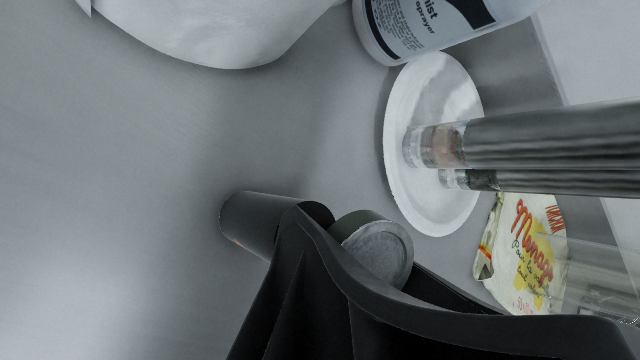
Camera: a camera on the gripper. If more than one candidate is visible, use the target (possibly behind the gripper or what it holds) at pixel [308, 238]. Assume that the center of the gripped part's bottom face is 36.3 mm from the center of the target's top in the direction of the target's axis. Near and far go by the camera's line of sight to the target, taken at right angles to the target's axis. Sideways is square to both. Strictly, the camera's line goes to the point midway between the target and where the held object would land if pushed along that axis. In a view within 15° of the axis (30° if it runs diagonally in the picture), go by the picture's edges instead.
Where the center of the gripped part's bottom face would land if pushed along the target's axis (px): (308, 238)
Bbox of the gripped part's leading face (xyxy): [313, 209, 393, 297]
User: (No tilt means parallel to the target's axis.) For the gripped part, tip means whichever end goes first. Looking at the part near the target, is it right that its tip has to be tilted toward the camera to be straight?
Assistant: Yes
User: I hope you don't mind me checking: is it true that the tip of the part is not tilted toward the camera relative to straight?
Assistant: Yes
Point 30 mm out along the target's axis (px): (346, 252)
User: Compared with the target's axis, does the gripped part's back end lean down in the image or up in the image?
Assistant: Down
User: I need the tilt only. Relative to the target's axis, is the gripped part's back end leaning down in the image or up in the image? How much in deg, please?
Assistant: Down, 15°
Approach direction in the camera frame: [-0.59, -0.03, 0.80]
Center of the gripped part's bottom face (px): (356, 254)
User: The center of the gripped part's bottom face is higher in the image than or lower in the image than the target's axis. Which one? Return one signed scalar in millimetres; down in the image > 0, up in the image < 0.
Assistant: -0.3
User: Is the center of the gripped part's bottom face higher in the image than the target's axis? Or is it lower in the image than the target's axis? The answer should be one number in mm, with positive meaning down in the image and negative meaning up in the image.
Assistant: -0.3
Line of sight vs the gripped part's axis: 44°
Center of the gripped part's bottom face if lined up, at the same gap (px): (356, 255)
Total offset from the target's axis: 0.4 mm
